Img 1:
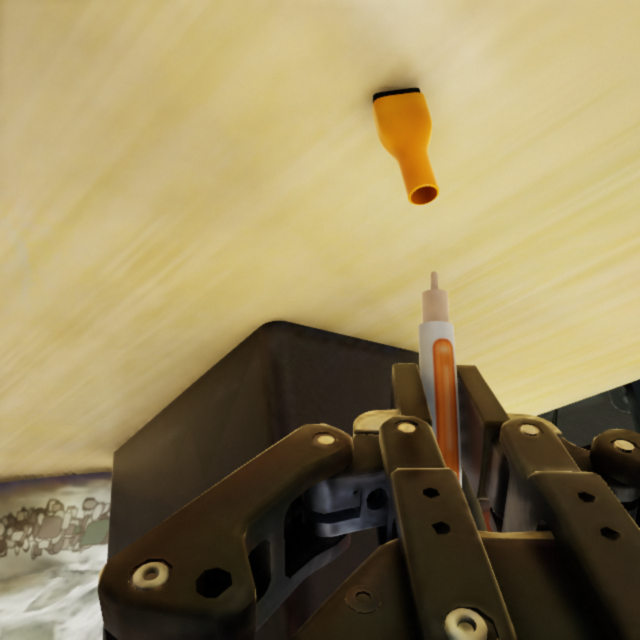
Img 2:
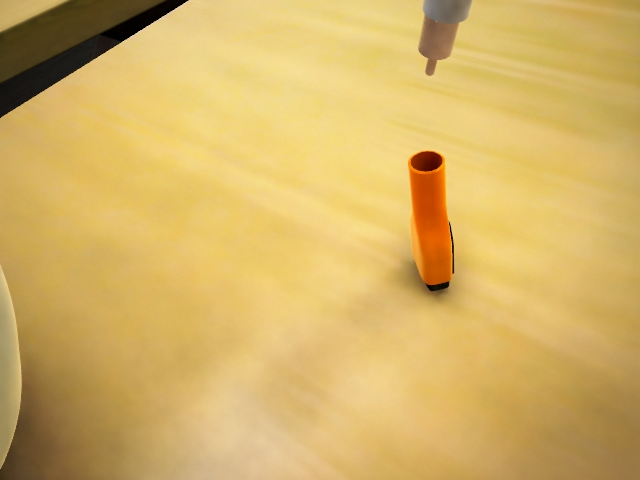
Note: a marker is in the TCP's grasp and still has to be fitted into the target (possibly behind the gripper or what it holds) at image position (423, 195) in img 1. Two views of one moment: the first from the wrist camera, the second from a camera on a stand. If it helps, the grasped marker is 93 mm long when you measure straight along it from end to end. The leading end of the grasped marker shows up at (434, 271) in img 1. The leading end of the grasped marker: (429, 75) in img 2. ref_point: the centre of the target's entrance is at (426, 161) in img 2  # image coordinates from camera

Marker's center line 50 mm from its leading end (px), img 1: (439, 437)
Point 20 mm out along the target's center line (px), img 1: (438, 244)
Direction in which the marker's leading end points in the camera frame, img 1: [0.03, -0.95, 0.32]
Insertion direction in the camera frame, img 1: [-0.13, -0.87, 0.48]
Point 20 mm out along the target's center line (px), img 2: (423, 100)
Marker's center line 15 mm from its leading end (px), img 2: (441, 20)
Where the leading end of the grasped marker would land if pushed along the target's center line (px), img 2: (433, 167)
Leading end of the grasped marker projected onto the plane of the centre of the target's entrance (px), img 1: (413, 198)

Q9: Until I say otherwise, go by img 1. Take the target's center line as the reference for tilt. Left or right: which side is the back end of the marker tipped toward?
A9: Left

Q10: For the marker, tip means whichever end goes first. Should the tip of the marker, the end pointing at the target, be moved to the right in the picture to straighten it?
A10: No

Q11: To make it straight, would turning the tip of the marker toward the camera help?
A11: No
